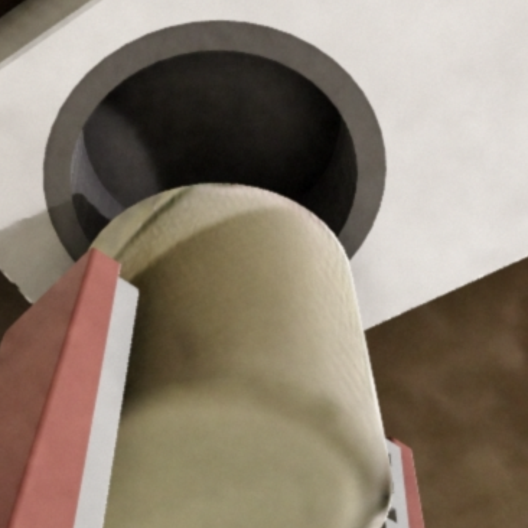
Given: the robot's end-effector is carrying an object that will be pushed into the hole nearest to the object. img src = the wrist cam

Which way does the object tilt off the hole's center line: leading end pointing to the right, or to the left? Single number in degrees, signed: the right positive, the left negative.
0
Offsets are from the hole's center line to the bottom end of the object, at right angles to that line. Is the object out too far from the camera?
Yes
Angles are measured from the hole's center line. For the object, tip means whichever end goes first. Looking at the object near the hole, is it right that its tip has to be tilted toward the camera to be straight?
No
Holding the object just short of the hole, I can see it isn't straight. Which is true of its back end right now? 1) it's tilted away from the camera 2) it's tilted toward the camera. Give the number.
1
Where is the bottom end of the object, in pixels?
(213, 293)
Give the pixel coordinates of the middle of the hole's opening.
(212, 188)
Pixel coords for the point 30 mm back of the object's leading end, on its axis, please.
(216, 456)
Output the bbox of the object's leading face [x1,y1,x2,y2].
[78, 177, 350, 388]
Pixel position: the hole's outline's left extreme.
(70, 195)
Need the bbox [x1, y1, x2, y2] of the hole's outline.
[70, 49, 356, 302]
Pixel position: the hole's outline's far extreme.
(215, 302)
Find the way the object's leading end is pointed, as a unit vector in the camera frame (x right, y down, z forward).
[0.06, -0.66, 0.75]
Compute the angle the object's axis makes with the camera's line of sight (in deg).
39 degrees
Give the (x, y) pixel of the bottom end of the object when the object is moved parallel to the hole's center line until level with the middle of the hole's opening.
(212, 270)
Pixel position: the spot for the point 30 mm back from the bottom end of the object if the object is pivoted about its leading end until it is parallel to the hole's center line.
(218, 448)
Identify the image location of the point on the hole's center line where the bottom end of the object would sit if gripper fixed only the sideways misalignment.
(212, 209)
